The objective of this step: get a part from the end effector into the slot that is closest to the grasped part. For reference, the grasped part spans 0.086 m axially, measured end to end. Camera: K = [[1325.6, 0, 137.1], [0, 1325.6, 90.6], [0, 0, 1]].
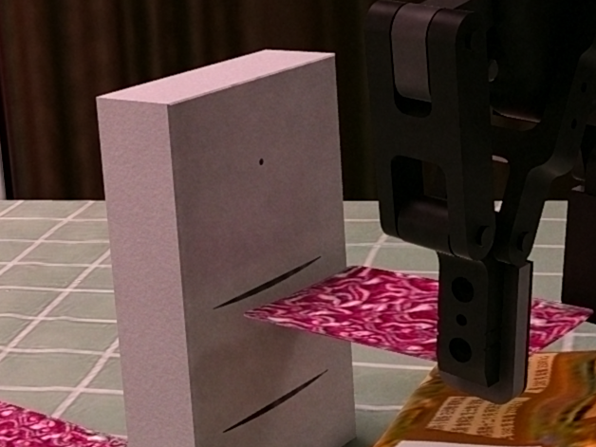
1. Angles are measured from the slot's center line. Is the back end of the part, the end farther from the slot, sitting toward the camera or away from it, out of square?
Toward the camera
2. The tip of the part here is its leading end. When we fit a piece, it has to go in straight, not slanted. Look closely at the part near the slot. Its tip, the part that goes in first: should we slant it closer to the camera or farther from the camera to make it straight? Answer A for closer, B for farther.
A
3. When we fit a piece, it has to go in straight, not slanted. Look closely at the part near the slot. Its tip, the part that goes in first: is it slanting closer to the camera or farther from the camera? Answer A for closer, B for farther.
B
